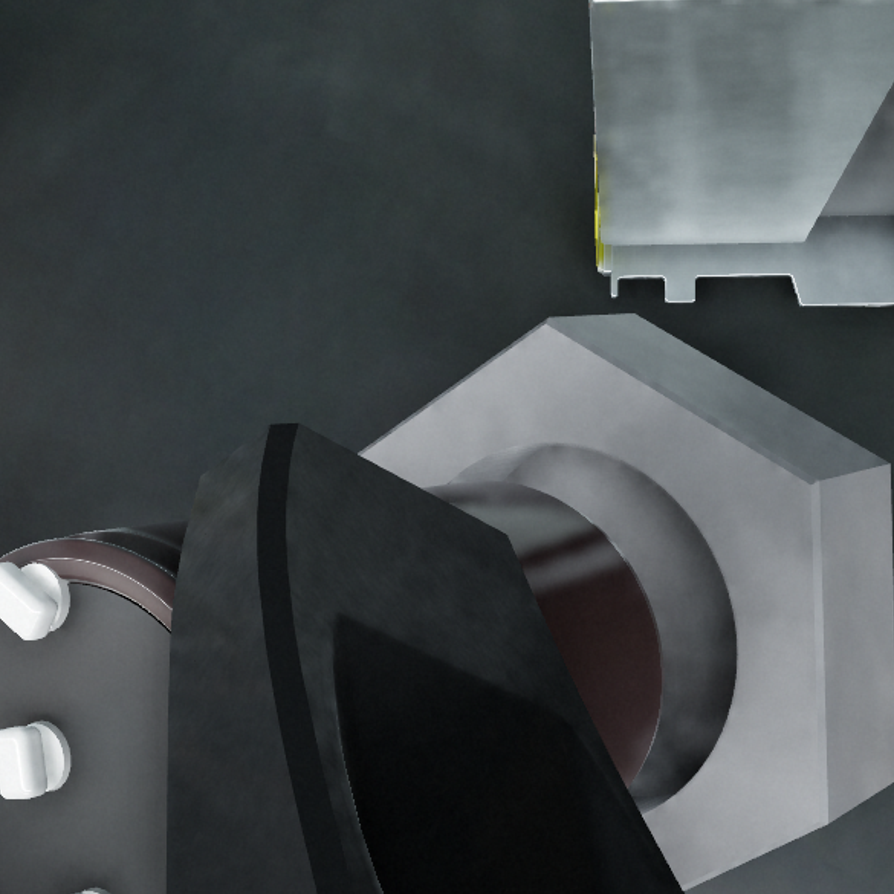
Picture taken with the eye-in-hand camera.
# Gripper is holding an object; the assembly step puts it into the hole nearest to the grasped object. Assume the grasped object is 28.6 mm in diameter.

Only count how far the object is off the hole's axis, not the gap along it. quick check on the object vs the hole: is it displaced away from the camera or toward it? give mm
toward the camera, 4.1 mm
